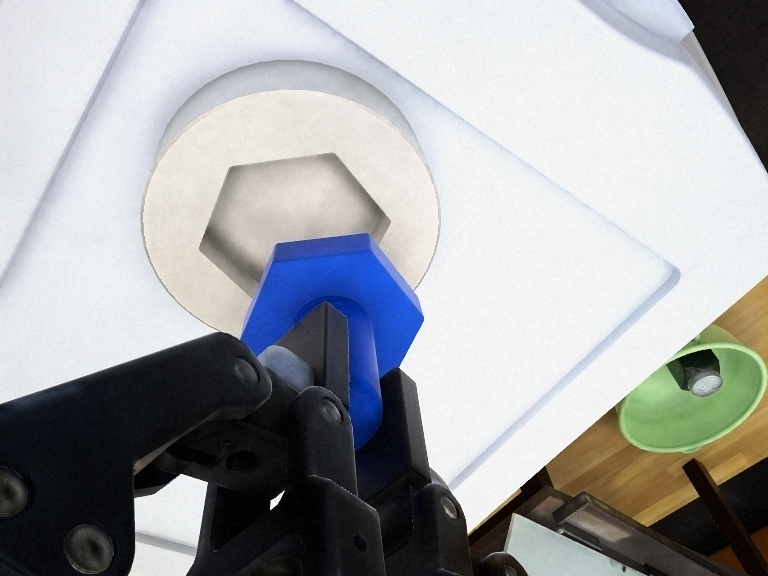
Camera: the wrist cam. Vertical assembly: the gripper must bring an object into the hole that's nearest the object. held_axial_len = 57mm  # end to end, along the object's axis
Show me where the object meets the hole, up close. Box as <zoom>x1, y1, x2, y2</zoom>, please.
<zoom>60, 120, 480, 540</zoom>
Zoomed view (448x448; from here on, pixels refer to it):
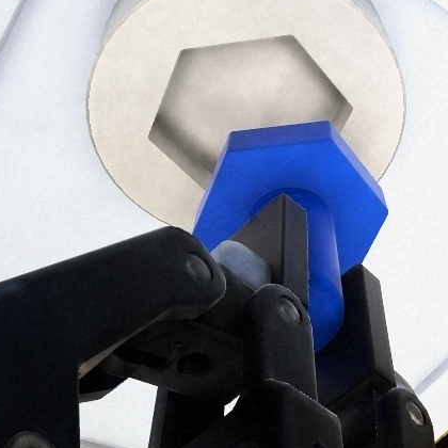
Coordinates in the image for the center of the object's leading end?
(290, 200)
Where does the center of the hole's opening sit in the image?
(251, 123)
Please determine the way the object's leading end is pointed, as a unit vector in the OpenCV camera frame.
[-0.08, -0.43, 0.90]
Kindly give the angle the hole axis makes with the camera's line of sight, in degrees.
31.6 deg
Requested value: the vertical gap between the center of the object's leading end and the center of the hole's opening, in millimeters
16.4 mm
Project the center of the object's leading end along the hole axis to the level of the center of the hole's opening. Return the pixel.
(286, 166)
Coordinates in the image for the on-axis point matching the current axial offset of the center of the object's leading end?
(253, 155)
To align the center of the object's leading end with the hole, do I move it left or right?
Left
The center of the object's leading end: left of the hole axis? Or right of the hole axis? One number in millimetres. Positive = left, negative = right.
-8.9
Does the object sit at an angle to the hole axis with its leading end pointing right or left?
Right
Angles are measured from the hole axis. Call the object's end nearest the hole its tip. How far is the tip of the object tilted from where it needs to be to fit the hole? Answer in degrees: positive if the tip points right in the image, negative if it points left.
+2.9°
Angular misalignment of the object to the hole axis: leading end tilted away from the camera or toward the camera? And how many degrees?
Away, 10.7 deg
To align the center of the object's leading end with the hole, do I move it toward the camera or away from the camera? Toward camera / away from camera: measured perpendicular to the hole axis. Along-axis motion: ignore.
Toward
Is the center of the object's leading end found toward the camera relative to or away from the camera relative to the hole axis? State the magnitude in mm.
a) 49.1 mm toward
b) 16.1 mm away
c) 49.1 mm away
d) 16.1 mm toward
b
